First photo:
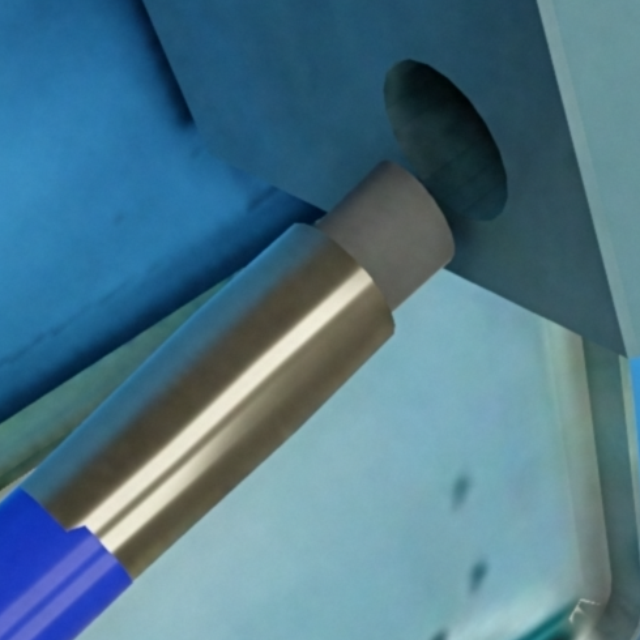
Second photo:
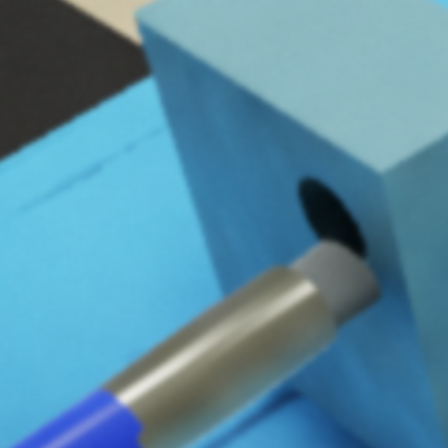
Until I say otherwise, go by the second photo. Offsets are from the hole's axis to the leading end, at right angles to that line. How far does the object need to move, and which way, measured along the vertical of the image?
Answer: 4.5 mm toward the top
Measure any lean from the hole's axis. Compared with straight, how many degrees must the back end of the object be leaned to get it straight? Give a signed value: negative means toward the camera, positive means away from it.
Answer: +6°
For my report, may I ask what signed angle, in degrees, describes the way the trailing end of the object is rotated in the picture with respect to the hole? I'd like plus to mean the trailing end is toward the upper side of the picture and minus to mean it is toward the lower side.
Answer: -3°
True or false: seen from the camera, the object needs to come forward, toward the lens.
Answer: False
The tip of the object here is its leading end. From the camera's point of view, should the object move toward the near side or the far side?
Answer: Toward the far side.
